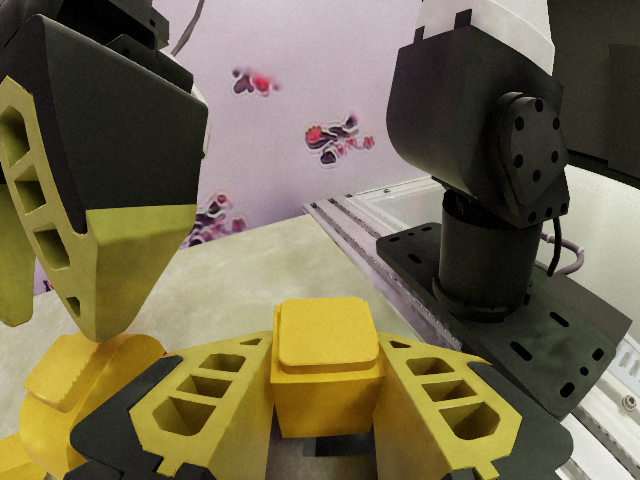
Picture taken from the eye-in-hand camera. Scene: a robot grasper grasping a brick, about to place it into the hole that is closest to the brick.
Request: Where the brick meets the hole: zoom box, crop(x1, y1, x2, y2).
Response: crop(210, 250, 440, 480)
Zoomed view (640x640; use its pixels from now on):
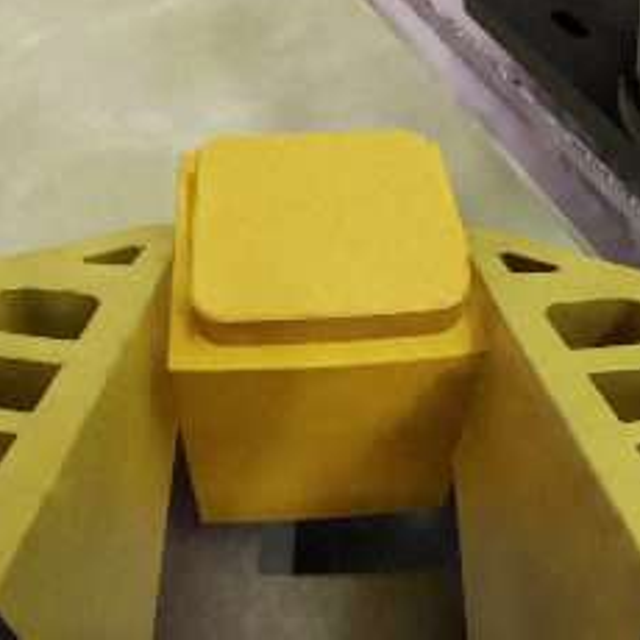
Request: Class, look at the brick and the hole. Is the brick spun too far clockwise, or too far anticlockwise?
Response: anticlockwise
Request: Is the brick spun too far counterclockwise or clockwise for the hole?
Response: Counterclockwise
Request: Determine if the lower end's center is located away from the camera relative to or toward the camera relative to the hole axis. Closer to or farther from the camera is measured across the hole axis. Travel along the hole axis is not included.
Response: Away
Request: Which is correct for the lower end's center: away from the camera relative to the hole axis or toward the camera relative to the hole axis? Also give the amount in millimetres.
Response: 8.7 mm away
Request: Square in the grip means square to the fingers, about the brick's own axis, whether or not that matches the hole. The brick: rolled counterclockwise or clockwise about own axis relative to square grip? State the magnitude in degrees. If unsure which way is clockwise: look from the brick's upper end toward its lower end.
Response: 5.3° counterclockwise
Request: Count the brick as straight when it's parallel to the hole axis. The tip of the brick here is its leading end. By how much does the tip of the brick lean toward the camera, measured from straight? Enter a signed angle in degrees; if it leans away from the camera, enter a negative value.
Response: -3.1°
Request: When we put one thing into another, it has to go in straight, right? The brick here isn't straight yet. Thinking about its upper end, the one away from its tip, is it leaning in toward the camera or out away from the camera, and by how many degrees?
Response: In toward the camera, 3.1 degrees.
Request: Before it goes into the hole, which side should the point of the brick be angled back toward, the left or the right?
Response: It should be angled back toward the right.
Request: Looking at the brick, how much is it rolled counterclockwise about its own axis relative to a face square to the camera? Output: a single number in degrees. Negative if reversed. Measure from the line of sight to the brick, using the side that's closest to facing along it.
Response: 6.5
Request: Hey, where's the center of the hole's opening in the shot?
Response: [381, 468]
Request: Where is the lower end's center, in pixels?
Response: [314, 420]
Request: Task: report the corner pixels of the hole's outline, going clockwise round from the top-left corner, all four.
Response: [273, 382], [486, 365], [512, 560], [257, 575]
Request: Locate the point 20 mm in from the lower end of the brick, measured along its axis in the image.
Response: [317, 341]
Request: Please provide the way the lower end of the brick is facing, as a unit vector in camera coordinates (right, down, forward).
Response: [-0.01, 0.88, 0.48]
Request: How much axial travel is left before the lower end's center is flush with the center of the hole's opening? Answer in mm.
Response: 3.1 mm
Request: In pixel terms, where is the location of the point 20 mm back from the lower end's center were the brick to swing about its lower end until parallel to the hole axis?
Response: [290, 339]
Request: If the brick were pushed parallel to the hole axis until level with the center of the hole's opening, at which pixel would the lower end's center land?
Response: [317, 430]
